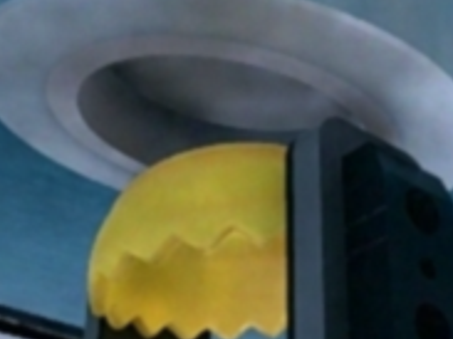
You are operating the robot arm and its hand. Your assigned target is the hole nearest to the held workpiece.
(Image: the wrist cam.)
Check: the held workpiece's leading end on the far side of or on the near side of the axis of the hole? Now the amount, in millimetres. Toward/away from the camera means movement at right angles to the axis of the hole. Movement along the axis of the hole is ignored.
5.6 mm to the far side
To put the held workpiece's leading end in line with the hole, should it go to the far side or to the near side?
near side
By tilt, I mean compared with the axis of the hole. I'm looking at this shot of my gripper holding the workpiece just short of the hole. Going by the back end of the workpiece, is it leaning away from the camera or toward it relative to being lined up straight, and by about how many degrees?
Toward the camera, 5°
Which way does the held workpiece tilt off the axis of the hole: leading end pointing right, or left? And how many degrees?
14 degrees left
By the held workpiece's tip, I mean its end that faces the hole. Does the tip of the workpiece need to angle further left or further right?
Further right
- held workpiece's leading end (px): (233, 181)
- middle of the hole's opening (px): (223, 133)
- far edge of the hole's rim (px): (214, 186)
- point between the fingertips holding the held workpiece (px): (243, 241)
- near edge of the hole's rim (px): (234, 60)
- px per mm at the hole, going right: 6.3
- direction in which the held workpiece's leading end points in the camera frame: [-0.09, -0.92, 0.37]
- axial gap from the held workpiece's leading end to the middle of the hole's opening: 5.6 mm
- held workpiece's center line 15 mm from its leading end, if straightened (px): (218, 268)
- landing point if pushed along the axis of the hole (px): (239, 150)
